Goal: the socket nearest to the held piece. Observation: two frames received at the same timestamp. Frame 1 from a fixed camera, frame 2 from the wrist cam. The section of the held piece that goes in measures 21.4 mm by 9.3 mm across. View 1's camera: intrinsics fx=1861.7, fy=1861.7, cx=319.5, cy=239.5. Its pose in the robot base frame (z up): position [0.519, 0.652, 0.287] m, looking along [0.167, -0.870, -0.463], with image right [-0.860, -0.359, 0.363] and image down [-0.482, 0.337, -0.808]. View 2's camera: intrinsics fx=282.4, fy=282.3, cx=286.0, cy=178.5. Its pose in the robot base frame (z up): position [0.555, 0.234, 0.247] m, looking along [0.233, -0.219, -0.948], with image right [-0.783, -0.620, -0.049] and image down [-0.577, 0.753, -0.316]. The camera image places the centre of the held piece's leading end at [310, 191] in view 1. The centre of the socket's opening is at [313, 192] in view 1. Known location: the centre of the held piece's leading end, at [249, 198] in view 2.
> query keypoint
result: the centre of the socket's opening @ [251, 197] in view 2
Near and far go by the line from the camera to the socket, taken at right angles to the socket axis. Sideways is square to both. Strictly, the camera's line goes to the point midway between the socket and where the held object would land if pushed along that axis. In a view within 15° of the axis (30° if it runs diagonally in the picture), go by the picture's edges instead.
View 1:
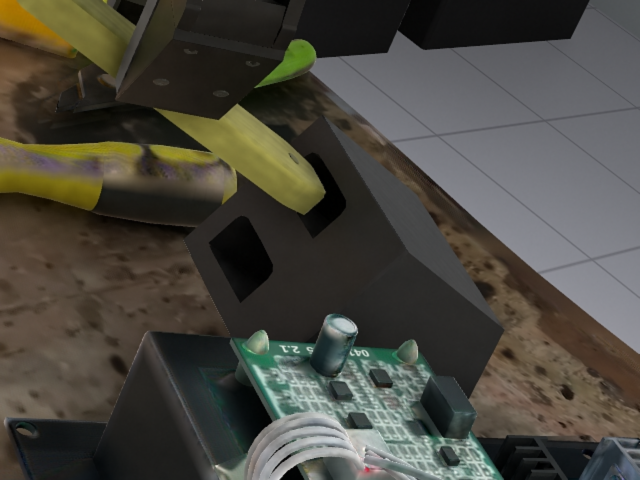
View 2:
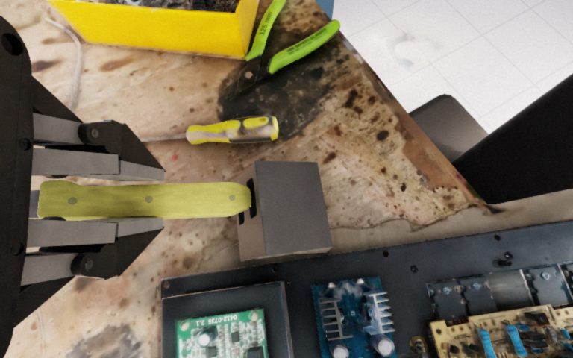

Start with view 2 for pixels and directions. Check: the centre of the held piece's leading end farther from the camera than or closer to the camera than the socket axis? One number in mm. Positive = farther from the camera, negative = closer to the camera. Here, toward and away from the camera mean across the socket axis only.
+0.2
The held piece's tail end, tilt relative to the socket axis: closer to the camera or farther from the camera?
farther
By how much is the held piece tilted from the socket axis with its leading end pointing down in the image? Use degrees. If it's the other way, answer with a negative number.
+1
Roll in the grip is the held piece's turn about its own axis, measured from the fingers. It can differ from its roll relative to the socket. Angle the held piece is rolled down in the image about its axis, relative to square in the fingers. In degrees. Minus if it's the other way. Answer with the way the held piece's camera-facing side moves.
-13
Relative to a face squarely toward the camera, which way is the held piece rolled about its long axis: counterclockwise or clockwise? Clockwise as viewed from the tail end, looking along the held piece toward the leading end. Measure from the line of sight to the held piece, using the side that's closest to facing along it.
counterclockwise
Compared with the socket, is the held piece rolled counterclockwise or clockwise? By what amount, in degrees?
1° clockwise
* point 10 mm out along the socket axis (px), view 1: [291, 175]
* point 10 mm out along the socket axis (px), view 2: [237, 198]
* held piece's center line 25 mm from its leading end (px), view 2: [211, 199]
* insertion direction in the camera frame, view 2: [0.89, -0.01, 0.45]
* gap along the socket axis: 1.2 mm
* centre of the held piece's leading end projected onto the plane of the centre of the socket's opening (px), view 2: [251, 198]
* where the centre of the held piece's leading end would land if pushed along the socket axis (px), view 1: [313, 193]
